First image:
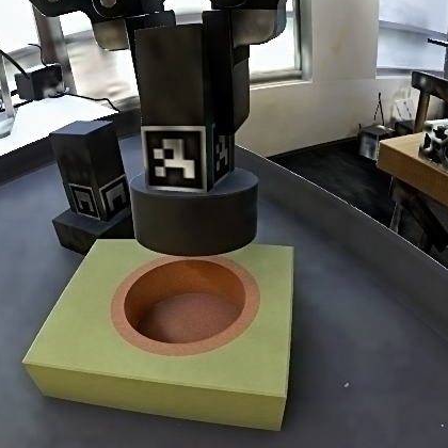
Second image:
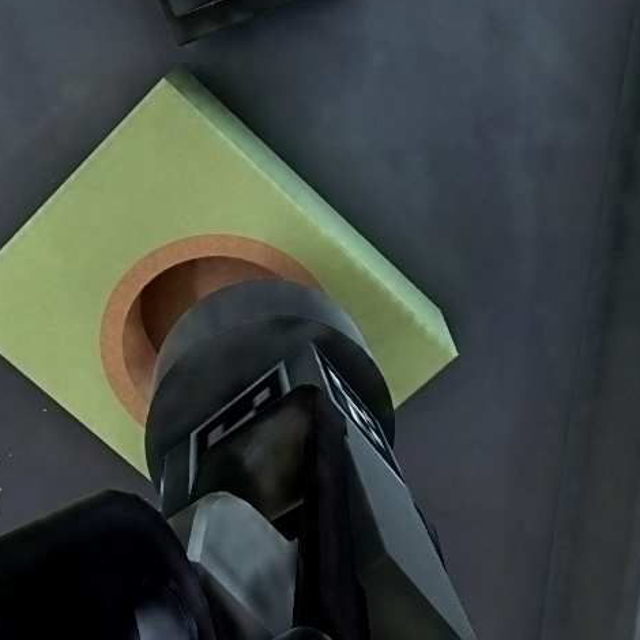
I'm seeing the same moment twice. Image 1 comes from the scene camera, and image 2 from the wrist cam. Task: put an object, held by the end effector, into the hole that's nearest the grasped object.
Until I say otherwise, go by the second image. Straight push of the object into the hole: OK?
Not yet. Tilt the object's rear end 7 degrees left and 7 degrees to the far side, pivoting on its leading end. Shift the object 9.8 mm left and 7.0 mm to the far side. Then push it straight in.
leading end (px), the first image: (195, 230)
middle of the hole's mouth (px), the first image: (184, 296)
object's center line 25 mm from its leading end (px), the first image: (193, 159)
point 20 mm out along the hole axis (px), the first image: (177, 252)
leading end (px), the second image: (262, 383)
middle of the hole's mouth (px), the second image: (220, 348)
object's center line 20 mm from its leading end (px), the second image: (273, 442)
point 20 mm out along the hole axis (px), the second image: (208, 403)
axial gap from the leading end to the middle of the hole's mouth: 21.3 mm
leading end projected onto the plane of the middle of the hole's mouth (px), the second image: (268, 327)
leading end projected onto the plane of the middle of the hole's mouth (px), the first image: (200, 277)
